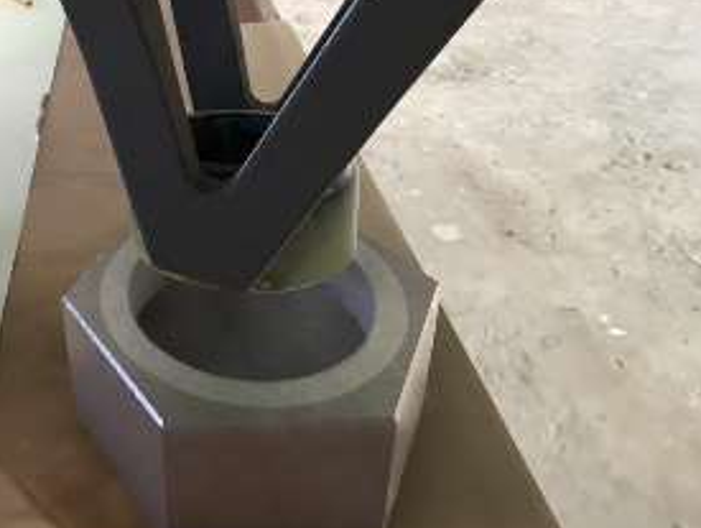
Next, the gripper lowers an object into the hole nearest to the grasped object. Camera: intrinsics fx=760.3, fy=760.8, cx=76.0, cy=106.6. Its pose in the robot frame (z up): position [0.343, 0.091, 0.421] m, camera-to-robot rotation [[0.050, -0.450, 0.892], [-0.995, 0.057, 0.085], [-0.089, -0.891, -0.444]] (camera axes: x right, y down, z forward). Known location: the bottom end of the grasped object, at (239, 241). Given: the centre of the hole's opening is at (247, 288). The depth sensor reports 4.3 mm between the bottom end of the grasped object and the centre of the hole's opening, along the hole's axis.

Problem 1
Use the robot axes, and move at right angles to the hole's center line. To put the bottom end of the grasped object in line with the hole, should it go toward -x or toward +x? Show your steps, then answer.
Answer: Move to the right ≈ 1.3 mm, along [-0.15, -0.99, 0.00]
Move away from the viewer ≈ -6.4 mm, along [0.99, -0.15, 0.00]
x: 1.3 × -0.15 + -6.4 × 0.99 = -6.5 mm
Final answer: -x

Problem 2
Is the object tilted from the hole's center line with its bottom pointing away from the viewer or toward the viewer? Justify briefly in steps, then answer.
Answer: If it were straight, the object would be seen about 53° from end-on
It's seen about 65° from end-on
Its upper end leans 65 - 53 = 12° away from the viewer, so its bottom points toward the viewer
Final answer: toward

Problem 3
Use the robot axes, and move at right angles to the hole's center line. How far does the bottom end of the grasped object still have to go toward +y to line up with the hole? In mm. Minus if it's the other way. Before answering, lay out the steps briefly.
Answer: Move to the right ≈ 1.3 mm, along [-0.15, -0.99, 0.00]
Move away from the viewer ≈ -6.4 mm, along [0.99, -0.15, 0.00]
y: 1.3 × -0.99 + -6.4 × -0.15 = -0.3 mm
Final answer: -0.3

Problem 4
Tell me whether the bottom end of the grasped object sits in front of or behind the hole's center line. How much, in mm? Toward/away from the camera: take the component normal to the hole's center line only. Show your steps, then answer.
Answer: Bottom at (239, 241), hole at (247, 288)
Gap along the axis ≈ 4.3 mm
Pushed straight in, it lands at (239, 262)
Its miss has a component of 25.7 px away from the viewer
Scale that way ≈ 4.01 px/mm
Offset = 25.7 / 4.01 = 6.4 mm
Final answer: behind, 6.4 mm

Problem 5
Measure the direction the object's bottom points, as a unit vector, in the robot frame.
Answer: [-0.19, 0.03, -0.98]

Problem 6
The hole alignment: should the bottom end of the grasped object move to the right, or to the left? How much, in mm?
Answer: right, 1.3 mm

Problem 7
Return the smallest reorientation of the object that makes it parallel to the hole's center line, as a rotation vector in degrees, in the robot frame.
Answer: [-2, -11, 0]
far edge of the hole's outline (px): (247, 218)
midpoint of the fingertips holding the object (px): (225, 226)
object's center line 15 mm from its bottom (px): (240, 154)
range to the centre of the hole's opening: 12.6 cm
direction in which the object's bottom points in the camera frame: [0.05, 0.96, 0.27]
